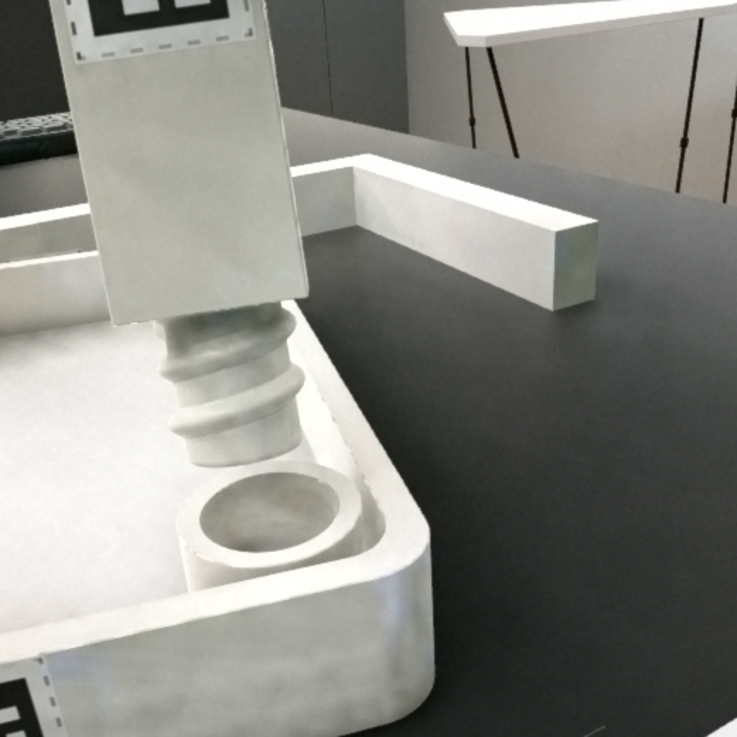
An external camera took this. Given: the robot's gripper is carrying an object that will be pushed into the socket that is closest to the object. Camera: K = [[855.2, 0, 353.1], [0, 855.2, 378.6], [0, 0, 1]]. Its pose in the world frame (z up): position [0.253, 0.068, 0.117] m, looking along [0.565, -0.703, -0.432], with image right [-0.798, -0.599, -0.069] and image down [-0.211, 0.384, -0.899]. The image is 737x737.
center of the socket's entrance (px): [269, 509]
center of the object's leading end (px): [246, 452]
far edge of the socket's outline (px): [263, 473]
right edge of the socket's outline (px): [337, 498]
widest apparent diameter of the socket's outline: 139 px
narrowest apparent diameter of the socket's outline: 77 px
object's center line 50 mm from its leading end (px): [195, 158]
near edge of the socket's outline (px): [275, 550]
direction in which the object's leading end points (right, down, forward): [0.15, 0.98, 0.16]
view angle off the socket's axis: 56 deg
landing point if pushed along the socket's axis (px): [253, 504]
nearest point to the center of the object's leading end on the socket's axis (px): [262, 457]

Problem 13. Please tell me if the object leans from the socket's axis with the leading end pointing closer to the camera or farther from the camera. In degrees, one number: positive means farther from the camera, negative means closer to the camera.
-17

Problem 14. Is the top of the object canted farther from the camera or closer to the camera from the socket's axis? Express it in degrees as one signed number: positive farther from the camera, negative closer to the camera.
17

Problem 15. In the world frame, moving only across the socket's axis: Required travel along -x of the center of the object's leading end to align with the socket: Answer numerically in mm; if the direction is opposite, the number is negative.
3.5

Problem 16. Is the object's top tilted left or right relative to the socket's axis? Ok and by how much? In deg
left, 2 deg

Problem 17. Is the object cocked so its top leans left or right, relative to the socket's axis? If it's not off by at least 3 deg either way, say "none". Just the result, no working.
none

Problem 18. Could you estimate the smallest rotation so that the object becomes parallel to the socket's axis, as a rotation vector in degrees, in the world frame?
[-10, -13, 0]

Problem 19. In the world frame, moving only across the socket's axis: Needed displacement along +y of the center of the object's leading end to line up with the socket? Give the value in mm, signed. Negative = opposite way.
-0.3

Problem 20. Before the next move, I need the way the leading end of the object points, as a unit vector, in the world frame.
[-0.23, 0.17, -0.96]

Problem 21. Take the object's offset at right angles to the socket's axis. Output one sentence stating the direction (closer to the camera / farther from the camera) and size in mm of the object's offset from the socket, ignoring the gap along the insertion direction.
The object is 2.4 mm farther from the camera.
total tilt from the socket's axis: 17 deg
